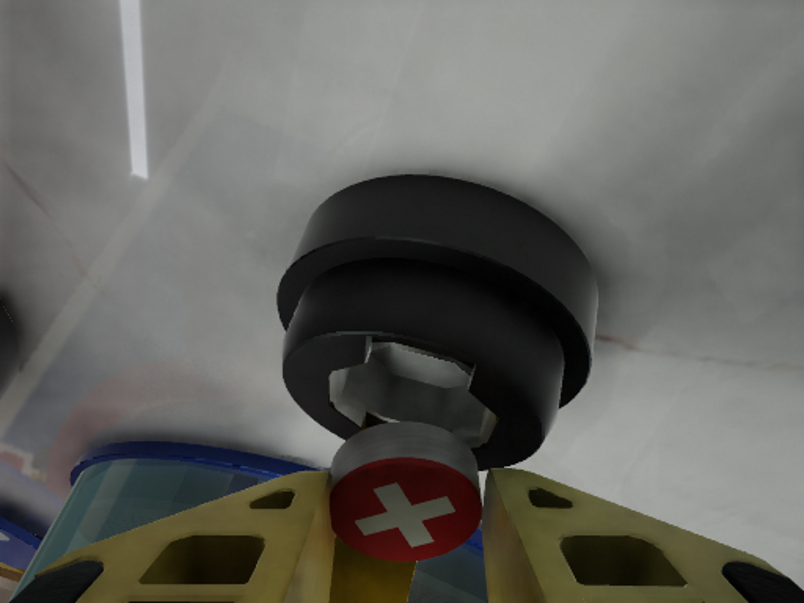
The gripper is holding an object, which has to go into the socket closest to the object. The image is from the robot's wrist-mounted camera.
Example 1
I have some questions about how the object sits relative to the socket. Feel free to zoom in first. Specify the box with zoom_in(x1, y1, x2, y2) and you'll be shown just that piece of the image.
zoom_in(270, 230, 640, 600)
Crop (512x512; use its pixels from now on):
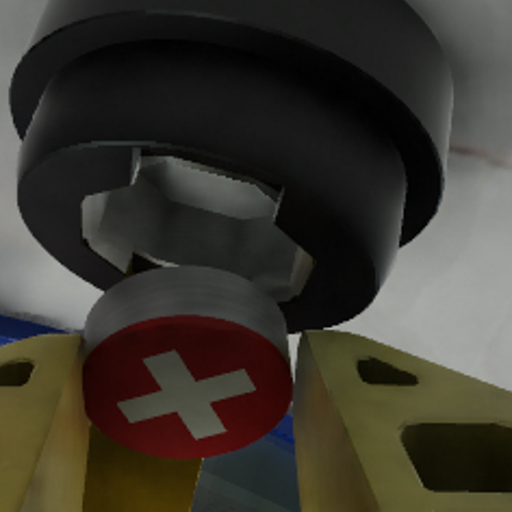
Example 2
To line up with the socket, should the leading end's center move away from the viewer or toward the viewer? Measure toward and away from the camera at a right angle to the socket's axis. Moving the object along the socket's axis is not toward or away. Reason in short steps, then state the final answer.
Leading end at (185, 335), socket at (193, 244)
Gap along the axis ≈ 8.3 mm
Pushed straight in, it lands at (203, 268)
Its miss has a component of 20.1 px away from the viewer
Scale that way ≈ 3.98 px/mm
Offset = 20.1 / 3.98 = 5.1 mm
=> Toward
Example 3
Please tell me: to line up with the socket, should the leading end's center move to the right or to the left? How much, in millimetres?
1.8 mm left
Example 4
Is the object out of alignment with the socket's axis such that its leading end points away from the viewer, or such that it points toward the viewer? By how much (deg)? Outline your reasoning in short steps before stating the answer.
If it were straight, the object would be seen about 69° from end-on
It's seen about 49° from end-on
Its rear end leans 69 - 49 = 20° toward the viewer, so its leading end points away from the viewer
=> 20° away
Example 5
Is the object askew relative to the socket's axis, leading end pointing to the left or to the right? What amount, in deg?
12° left
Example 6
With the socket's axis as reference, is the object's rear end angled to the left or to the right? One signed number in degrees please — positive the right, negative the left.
12
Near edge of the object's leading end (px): (197, 263)
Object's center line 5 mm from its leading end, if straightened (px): (173, 379)
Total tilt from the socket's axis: 24°
